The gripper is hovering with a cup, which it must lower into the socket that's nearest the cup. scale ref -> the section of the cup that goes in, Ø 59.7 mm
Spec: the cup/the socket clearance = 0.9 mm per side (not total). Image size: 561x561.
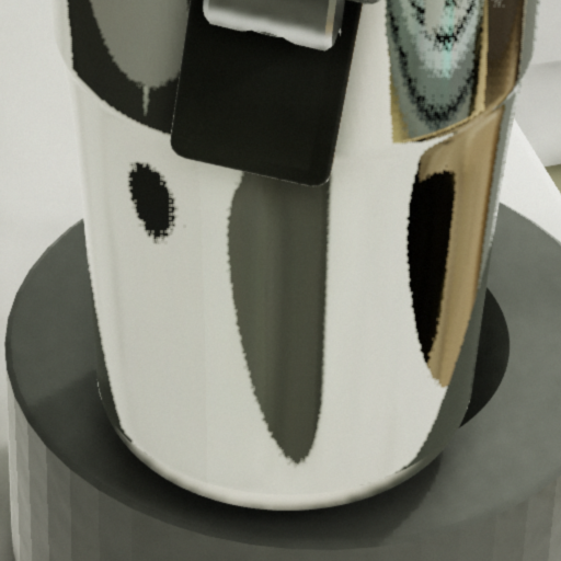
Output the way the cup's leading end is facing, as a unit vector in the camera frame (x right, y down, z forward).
[-0.07, 0.80, 0.59]
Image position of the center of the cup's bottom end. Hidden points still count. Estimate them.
[285, 403]
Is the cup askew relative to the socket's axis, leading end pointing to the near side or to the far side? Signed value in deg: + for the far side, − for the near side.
-1
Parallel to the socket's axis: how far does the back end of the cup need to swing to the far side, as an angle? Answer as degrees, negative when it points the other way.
-1
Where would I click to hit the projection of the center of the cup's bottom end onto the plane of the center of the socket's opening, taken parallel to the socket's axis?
[284, 417]
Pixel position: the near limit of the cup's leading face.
[280, 517]
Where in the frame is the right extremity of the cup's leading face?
[457, 408]
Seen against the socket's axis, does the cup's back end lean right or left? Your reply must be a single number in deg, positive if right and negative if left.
0
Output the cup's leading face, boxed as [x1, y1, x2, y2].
[111, 298, 456, 517]
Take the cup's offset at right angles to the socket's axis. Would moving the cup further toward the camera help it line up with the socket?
No
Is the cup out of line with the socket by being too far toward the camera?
Yes
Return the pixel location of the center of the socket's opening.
[315, 335]
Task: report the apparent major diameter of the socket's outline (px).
389 px
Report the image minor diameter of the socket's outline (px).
246 px
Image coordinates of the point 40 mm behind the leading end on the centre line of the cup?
[291, 190]
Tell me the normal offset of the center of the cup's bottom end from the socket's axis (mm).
20.4 mm
